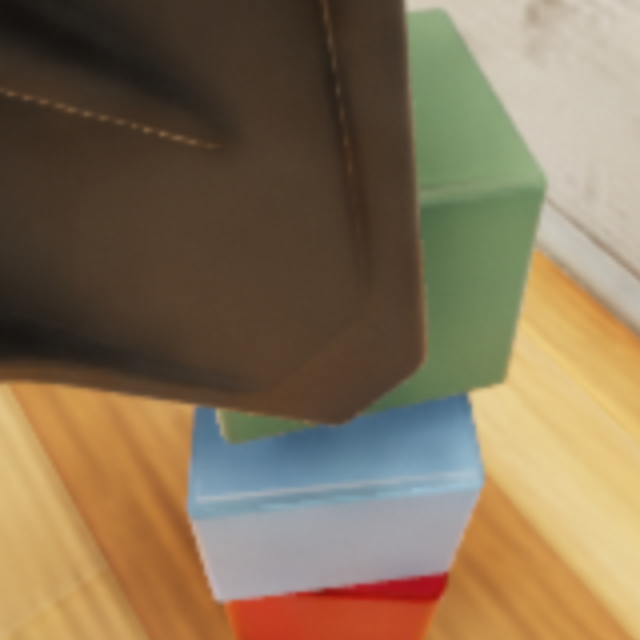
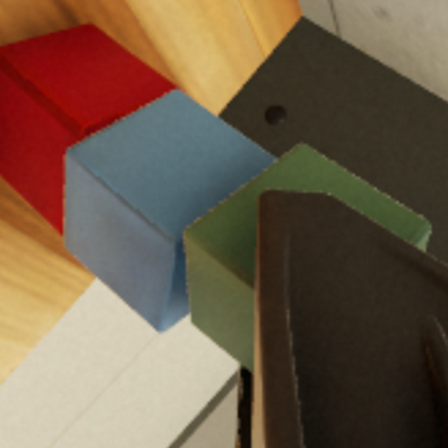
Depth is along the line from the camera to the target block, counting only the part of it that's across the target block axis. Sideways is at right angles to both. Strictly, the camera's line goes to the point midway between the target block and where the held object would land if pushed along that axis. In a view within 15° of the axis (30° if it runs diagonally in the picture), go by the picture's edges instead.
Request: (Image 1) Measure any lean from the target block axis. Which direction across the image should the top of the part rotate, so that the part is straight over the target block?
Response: Right
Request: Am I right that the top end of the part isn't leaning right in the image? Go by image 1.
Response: Yes
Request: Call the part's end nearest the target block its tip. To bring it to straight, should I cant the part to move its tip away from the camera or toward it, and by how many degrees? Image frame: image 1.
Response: Tip away from the camera, 4°
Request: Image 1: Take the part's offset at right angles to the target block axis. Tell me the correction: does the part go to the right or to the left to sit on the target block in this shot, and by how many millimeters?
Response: To the left, 1 millimeter
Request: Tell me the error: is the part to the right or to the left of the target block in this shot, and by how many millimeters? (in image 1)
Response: To the right, 1 millimeter
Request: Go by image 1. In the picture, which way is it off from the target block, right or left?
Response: right
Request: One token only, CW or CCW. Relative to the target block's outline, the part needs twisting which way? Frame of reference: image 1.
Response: CW
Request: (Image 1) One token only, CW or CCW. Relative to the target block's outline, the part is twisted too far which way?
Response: CCW
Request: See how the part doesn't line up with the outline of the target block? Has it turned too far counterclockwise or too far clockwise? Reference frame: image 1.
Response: counterclockwise
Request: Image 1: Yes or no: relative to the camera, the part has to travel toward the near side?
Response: Yes
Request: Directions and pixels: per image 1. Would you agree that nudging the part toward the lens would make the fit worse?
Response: No
